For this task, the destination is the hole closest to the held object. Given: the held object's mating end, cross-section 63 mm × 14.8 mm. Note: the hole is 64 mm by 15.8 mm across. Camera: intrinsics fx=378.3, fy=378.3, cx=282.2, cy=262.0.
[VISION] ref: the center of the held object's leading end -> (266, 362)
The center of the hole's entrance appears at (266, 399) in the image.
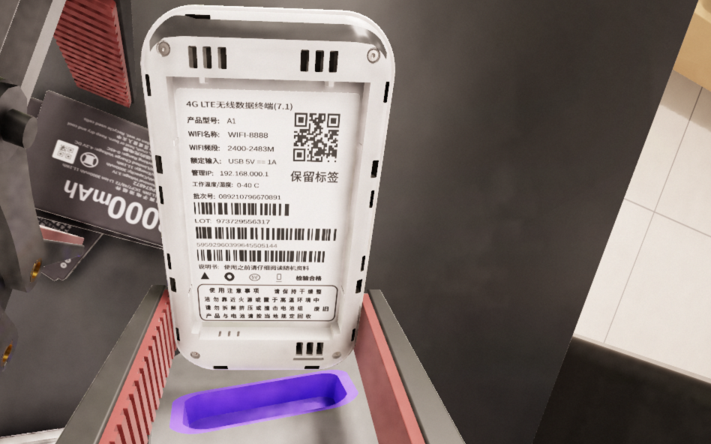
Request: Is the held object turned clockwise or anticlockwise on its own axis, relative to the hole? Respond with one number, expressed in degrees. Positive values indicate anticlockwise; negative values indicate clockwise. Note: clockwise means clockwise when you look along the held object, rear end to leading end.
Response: -11
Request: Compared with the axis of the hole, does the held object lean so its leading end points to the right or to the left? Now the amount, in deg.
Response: 0 degrees
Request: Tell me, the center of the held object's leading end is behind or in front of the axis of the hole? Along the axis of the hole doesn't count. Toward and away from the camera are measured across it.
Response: behind
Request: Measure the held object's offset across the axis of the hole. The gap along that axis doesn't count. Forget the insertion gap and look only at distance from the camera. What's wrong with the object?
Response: Too far from the camera.
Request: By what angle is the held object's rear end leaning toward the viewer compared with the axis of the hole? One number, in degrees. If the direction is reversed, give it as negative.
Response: -8
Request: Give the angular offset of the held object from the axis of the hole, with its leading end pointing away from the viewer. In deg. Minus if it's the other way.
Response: -8
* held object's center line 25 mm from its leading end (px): (267, 305)
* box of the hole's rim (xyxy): [182, 373, 346, 428]
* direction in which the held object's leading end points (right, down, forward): [-0.03, 0.90, 0.45]
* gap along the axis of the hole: 18.1 mm
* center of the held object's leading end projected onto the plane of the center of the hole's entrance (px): (266, 393)
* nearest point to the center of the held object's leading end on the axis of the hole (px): (266, 368)
